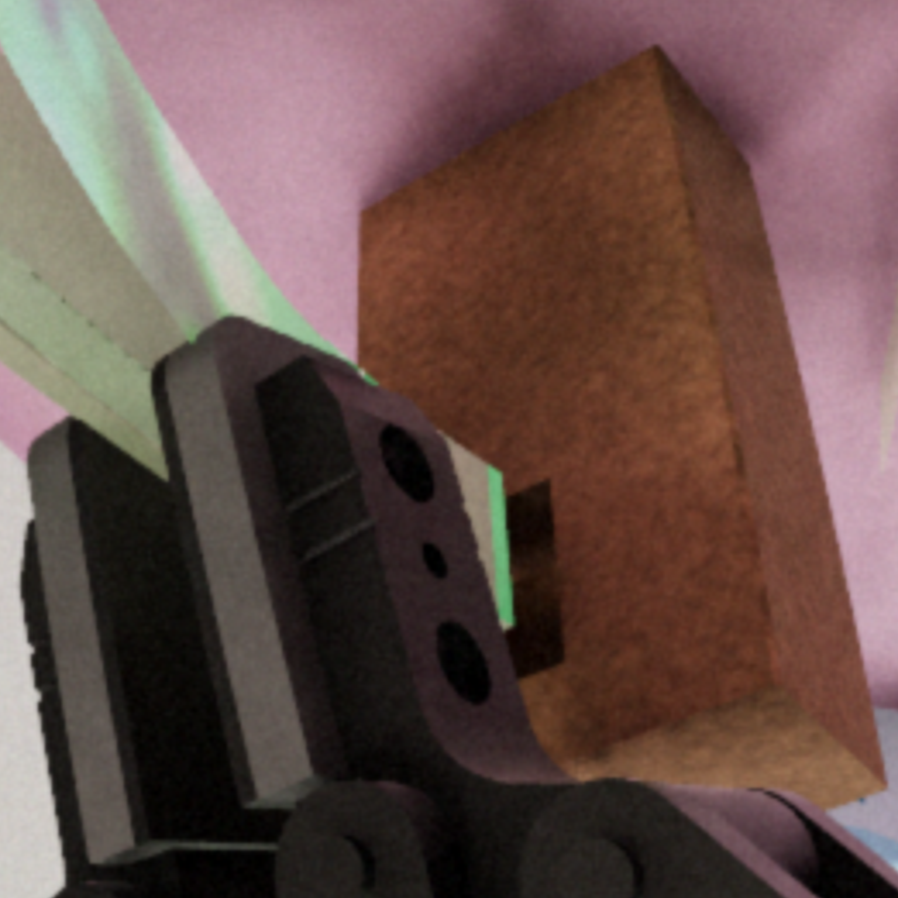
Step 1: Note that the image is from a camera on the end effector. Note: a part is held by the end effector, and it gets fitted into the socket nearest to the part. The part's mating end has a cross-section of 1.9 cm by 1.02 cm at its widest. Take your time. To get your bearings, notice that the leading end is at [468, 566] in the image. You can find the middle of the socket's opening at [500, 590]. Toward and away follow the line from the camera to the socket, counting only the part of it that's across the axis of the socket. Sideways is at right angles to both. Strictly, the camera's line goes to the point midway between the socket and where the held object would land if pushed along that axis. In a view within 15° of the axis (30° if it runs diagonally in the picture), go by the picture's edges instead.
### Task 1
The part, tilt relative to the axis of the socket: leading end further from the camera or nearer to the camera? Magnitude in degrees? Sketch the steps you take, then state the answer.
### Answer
If it were straight, the part would be seen about 48° from end-on
It's seen about 49° from end-on
Its back end leans 49 - 48 = 1° further from the camera, so its leading end points nearer to the camera
So: 1° nearer

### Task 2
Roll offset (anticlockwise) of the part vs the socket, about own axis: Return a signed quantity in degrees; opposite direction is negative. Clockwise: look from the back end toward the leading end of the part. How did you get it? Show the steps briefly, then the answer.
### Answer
Across its leading end, its midline runs from [429, 585] to [508, 546]
Matched to the socket, that would run from [429, 583] to [508, 547]
So it's rolled about 2° anticlockwise
So: 2

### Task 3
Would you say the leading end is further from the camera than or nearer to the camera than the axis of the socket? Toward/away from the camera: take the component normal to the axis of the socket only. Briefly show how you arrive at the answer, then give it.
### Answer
Leading end at [468, 566], socket at [500, 590]
Gap along the axis ≈ 2.8 mm
Pushed straight in, it lands at [484, 579]
Its miss has a component of 19.2 px further from the camera
Scale that way ≈ 6.94 px/mm
Offset = 19.2 / 6.94 = 2.8 mm
So: further

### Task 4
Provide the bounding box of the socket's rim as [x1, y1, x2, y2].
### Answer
[443, 477, 564, 708]

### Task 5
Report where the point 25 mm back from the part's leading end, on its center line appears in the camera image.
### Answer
[301, 431]

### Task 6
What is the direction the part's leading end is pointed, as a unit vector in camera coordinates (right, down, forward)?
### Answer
[0.60, 0.51, 0.62]

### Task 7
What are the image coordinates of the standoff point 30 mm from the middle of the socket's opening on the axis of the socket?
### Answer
[303, 430]

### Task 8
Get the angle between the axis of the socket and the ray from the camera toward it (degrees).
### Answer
46

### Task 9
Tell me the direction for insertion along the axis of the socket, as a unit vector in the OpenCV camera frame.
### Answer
[0.59, 0.50, 0.63]

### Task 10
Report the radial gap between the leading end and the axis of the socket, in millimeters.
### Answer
2.8
